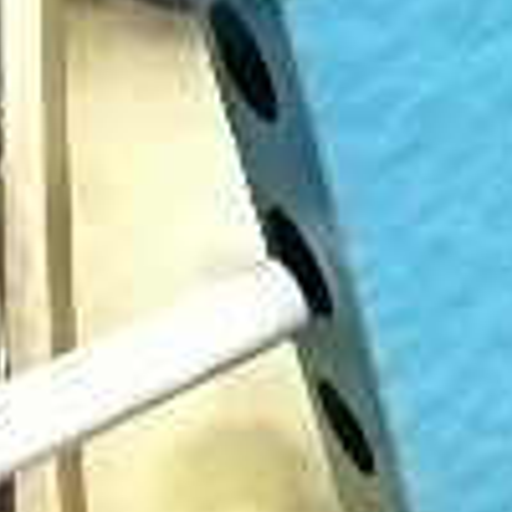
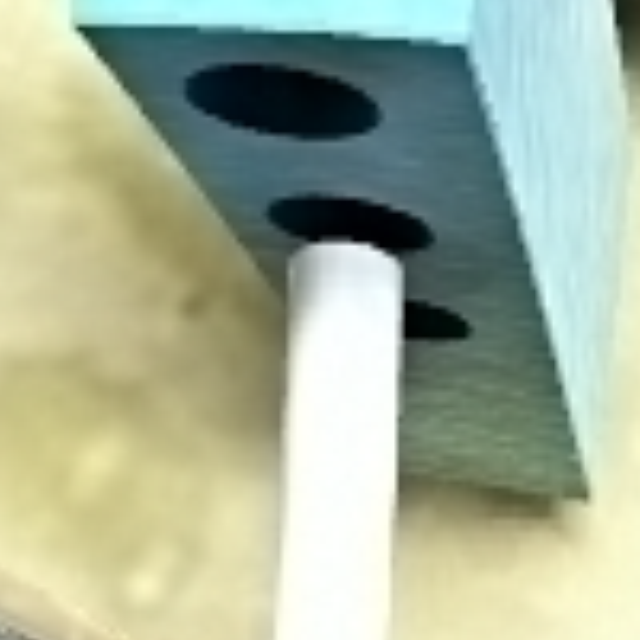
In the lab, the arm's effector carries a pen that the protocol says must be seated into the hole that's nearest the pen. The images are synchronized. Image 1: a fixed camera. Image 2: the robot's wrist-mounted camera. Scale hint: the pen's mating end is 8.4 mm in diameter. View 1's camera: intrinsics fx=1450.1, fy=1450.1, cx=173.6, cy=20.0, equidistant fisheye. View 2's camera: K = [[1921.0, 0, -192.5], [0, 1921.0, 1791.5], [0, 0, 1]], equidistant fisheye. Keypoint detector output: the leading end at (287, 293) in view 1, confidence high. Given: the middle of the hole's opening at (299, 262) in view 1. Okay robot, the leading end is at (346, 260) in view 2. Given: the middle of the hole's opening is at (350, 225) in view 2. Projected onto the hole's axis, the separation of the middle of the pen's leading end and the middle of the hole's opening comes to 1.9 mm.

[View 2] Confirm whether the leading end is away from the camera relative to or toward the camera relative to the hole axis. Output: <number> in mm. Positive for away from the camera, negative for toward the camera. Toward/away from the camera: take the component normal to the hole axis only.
4

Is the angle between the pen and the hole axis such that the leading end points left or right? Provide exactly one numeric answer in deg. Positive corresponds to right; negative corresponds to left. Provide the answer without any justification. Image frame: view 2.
-4

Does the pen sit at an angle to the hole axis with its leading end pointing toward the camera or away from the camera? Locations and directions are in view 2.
Away

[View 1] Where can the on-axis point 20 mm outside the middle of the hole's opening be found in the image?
(120, 351)

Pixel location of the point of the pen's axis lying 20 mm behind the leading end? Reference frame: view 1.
(113, 379)

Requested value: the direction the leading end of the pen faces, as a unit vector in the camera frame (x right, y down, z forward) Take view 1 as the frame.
[0.86, -0.36, 0.35]

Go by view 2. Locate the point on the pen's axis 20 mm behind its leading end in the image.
(336, 490)

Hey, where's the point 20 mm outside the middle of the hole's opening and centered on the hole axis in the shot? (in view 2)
(320, 460)

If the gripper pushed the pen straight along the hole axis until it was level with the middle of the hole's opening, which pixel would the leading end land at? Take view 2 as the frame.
(349, 239)

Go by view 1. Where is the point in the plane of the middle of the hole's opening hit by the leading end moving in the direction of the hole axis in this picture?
(303, 285)
